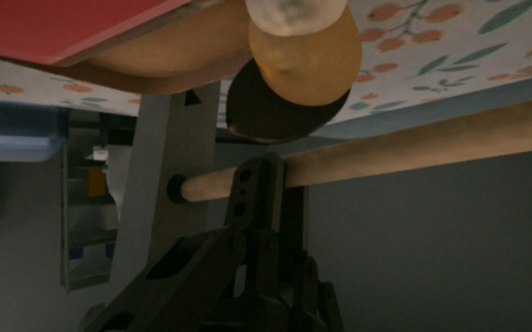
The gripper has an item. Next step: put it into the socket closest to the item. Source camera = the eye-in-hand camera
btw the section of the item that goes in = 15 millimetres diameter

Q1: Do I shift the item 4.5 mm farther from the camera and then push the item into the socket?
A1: No. That move goes the wrong way. Tilt the item's tail end 4.8 degrees down in the image, pivoting on its leading end. Move the item 4.5 mm closer to the camera. Then slide it straight in.
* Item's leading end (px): (187, 190)
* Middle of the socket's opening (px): (179, 189)
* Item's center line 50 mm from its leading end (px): (249, 178)
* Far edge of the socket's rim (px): (191, 188)
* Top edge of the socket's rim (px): (179, 173)
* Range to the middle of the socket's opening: 19.2 cm
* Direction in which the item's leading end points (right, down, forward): [-0.80, 0.18, 0.58]
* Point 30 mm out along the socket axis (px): (215, 186)
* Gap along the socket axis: 1.2 mm
